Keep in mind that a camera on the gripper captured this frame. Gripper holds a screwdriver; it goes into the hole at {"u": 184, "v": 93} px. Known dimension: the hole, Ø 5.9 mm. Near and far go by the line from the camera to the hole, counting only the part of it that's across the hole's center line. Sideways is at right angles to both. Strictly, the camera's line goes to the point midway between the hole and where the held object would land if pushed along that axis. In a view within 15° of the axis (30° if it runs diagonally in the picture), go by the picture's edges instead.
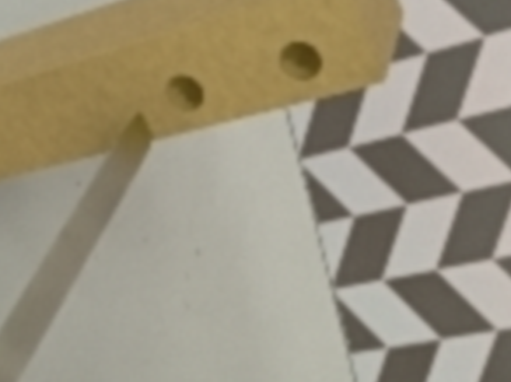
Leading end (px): [145, 124]
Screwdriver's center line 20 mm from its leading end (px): [98, 204]
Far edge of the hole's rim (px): [175, 107]
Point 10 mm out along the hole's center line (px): [163, 129]
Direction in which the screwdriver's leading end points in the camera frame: [0.31, -0.59, 0.75]
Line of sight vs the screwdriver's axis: 37°
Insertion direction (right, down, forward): [0.30, -0.59, 0.75]
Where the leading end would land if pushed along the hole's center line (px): [151, 114]
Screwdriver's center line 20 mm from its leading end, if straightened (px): [98, 203]
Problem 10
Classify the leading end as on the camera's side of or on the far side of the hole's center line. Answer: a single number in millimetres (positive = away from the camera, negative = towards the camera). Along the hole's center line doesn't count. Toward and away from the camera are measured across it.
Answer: +6
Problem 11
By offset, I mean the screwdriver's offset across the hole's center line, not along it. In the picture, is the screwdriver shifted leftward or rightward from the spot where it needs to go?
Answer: It's shifted leftward.
